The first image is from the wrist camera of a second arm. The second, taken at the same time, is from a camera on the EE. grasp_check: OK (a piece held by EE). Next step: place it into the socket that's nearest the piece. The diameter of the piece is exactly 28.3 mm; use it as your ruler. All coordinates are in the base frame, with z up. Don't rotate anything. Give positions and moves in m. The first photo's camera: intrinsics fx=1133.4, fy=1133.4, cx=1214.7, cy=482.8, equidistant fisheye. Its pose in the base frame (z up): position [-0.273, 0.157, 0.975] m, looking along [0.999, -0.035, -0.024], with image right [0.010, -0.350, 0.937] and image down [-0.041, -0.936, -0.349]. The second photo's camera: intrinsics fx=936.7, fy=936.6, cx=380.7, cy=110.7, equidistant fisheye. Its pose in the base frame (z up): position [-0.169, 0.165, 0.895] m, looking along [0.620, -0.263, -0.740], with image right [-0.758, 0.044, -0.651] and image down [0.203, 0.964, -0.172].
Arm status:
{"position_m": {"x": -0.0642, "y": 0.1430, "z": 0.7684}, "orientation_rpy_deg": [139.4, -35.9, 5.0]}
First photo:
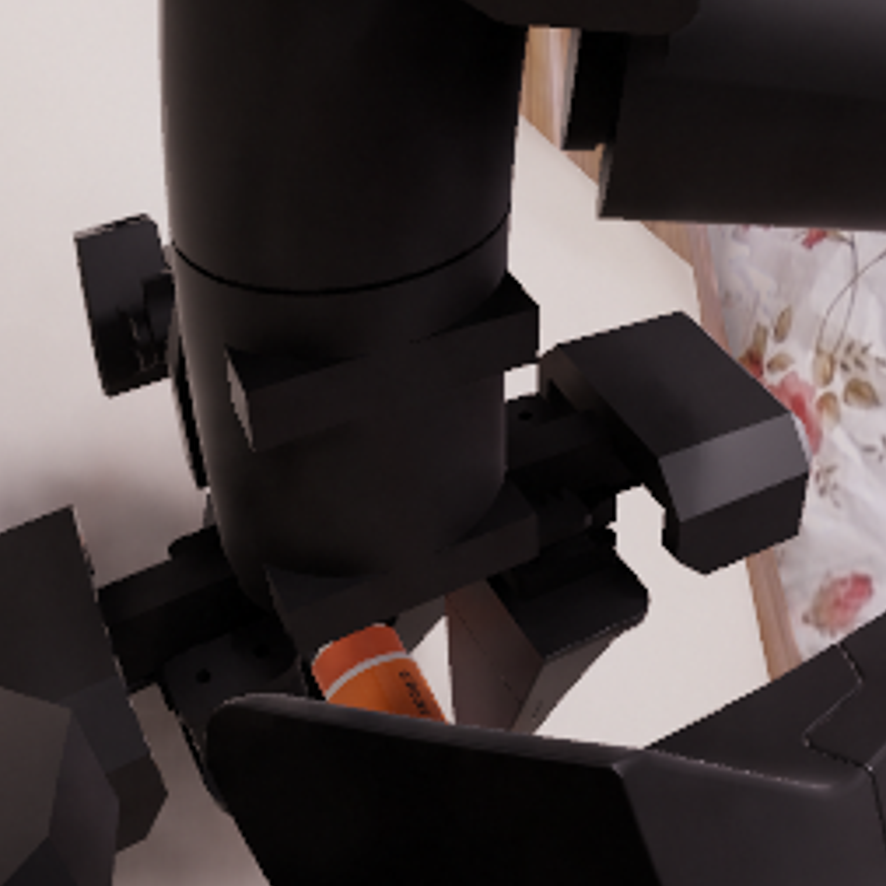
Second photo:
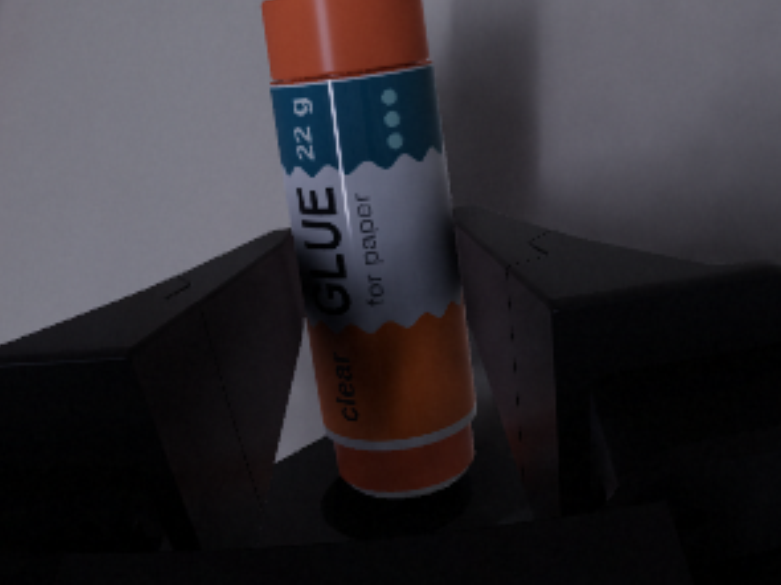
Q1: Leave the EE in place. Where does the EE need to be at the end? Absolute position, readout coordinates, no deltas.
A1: {"x": -0.0642, "y": 0.1430, "z": 0.7684}

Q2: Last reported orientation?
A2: [139.4, -35.9, 5.0]
